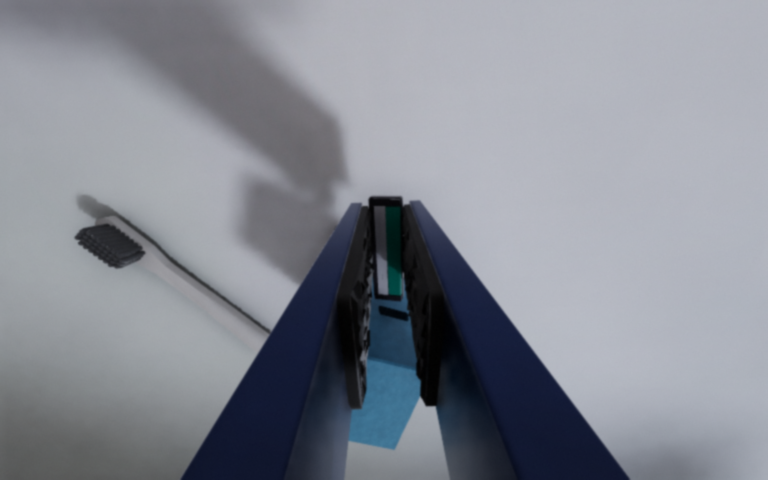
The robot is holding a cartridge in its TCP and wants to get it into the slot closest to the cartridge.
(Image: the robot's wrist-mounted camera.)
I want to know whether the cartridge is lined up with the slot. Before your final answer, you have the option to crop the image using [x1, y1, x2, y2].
[330, 170, 510, 350]
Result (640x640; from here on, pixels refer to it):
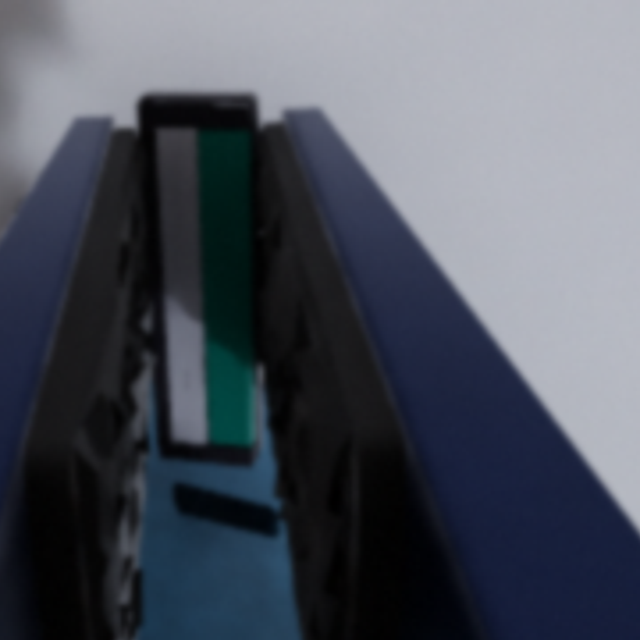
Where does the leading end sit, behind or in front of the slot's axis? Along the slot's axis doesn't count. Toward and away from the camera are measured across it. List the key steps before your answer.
Leading end at [208, 453], slot at [226, 509]
Gap along the axis ≈ 6.5 mm
Pushed straight in, it lands at [189, 503]
Its miss has a component of 8.6 px toward the viewer
Scale that way ≈ 4.9 px/mm
Offset = 8.6 / 4.9 = 1.8 mm
Answer: in front
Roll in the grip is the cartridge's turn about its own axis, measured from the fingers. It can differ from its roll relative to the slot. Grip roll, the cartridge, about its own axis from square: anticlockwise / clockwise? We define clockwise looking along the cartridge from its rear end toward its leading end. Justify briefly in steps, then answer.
Across its leading end, its midline runs from [159, 447] to [260, 458]
Square in the fingers, that would run from [157, 454] to [260, 451]
So it's rolled about 14° clockwise
Answer: clockwise
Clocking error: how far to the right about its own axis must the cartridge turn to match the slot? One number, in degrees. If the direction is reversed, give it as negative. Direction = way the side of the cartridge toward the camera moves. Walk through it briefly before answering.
Across its leading end, its midline runs from [159, 447] to [260, 458]
Matched to the slot, that would run from [157, 455] to [260, 450]
So it's rolled about 15° to the left
Answer: 15
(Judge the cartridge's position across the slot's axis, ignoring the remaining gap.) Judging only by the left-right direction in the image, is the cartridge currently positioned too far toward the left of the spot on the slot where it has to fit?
Yes
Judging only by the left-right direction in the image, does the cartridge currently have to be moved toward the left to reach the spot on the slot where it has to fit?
No
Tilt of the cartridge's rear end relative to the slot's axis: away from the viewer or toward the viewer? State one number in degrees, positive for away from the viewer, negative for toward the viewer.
-9
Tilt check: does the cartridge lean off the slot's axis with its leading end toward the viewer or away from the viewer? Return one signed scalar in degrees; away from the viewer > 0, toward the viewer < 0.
9
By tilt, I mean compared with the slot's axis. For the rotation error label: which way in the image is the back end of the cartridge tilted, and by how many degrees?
Left, 19°
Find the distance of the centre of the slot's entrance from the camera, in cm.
10.2 cm
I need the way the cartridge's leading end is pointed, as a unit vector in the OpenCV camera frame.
[0.04, 0.93, 0.37]
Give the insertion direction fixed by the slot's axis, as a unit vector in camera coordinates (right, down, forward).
[-0.31, 0.91, 0.28]
